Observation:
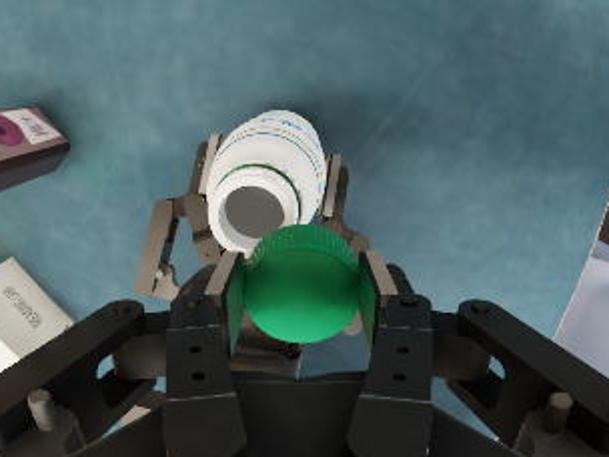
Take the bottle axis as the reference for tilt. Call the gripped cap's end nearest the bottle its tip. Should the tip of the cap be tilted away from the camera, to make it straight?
Yes
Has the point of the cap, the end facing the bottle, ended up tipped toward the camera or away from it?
Toward the camera
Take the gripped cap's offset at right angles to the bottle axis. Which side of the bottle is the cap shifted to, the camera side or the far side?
The far side, 14.4 mm.
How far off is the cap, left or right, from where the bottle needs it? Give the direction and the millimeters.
22.9 mm right
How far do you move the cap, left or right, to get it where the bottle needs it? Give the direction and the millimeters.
22.9 mm left
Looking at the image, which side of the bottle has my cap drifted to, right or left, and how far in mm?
Right, 22.9 mm
